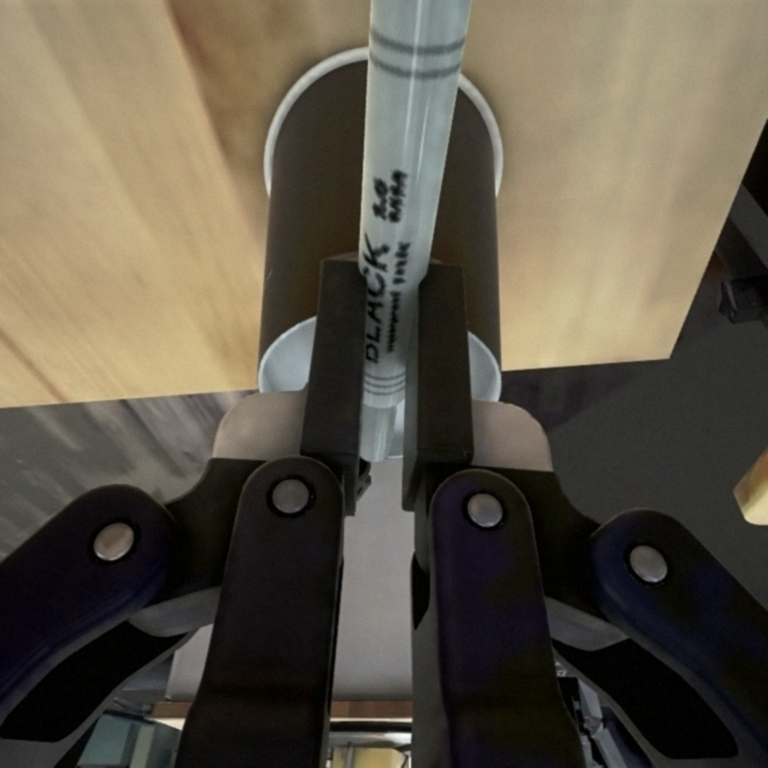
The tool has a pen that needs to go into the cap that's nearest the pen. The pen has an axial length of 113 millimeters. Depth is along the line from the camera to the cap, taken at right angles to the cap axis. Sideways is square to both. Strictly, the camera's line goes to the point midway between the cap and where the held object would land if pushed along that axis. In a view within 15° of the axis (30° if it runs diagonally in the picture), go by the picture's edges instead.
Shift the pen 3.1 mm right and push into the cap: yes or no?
No. That move goes the wrong way. Tilt the pen's tail end 14° right and 12° away from the camera, pivoting on its leading end. Shift the pen 3.1 mm left. Then push it straight in.

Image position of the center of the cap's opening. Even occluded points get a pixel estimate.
(349, 460)

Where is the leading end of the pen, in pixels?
(373, 446)

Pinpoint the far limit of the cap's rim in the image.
(358, 448)

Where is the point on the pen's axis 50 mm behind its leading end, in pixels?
(388, 309)

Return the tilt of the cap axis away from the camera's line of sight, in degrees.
36°

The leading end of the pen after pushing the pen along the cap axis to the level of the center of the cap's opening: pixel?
(358, 468)

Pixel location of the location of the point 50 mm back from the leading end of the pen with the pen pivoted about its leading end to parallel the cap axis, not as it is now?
(469, 310)

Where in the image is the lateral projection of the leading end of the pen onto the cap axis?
(364, 439)

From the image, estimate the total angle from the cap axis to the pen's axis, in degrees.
19°
